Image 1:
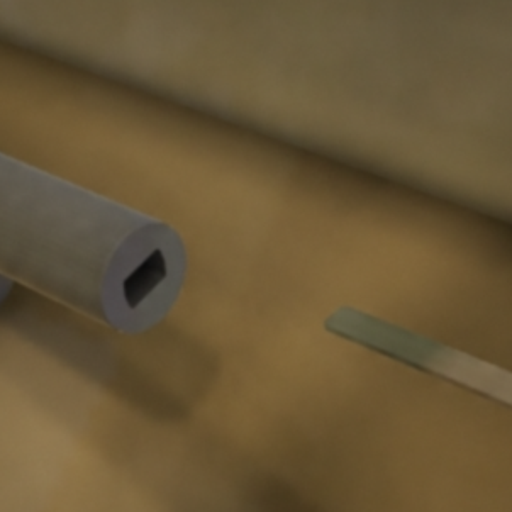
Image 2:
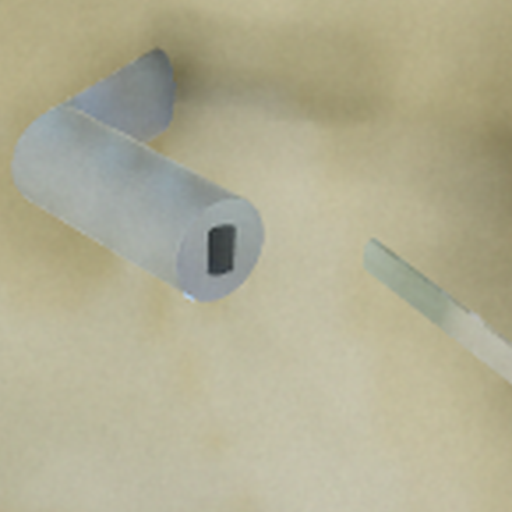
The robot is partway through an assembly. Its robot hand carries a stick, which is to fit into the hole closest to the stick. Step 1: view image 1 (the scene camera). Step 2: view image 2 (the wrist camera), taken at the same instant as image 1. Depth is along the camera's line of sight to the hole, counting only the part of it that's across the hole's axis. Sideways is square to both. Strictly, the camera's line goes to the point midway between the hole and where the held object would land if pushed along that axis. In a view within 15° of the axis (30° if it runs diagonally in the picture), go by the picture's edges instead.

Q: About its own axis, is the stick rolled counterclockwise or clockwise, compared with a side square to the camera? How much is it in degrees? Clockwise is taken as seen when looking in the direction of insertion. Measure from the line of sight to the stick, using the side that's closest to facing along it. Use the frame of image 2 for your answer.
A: Can't tell exactly from this view: probably between 18° counterclockwise and 53° counterclockwise. A closer look or another angle would help.
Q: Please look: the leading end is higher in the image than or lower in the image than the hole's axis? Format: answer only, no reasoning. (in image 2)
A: higher
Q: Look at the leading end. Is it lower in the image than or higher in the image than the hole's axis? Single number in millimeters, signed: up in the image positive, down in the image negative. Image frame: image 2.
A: 10
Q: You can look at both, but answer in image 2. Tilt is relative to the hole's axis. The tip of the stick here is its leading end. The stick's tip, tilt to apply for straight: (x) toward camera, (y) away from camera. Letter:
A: x
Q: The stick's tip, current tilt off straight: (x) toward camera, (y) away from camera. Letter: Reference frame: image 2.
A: y
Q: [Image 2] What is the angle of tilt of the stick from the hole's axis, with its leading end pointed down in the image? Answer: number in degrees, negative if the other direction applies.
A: -7
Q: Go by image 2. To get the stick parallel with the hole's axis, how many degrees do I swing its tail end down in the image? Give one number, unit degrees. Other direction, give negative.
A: -7
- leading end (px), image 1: (334, 316)
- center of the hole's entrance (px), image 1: (145, 278)
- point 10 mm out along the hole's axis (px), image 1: (195, 302)
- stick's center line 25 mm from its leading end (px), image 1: (472, 380)
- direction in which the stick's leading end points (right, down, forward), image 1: [-0.66, -0.35, 0.67]
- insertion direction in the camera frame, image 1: [-0.74, -0.36, 0.57]
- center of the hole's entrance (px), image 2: (221, 250)
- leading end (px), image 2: (367, 251)
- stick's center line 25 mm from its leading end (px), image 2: (483, 340)
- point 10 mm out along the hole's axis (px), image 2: (265, 275)
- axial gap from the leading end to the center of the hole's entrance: 26 mm
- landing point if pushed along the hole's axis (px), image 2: (244, 187)
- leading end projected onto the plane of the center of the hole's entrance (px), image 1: (195, 256)
